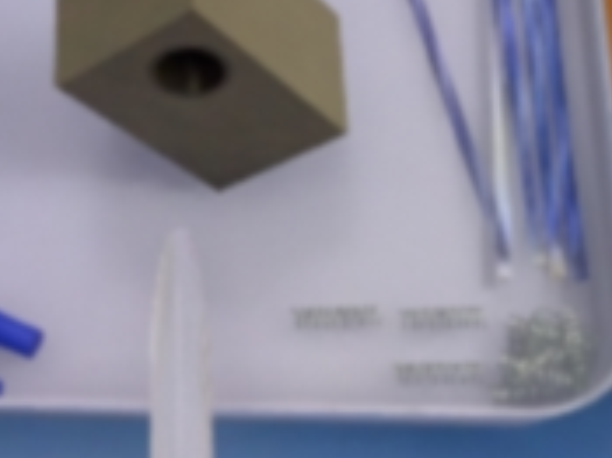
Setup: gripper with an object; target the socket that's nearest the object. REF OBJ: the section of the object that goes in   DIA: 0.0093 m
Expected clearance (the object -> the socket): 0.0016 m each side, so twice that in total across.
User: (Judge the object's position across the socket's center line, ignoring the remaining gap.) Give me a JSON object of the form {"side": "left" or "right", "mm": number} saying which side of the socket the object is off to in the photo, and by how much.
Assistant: {"side": "left", "mm": 2.5}
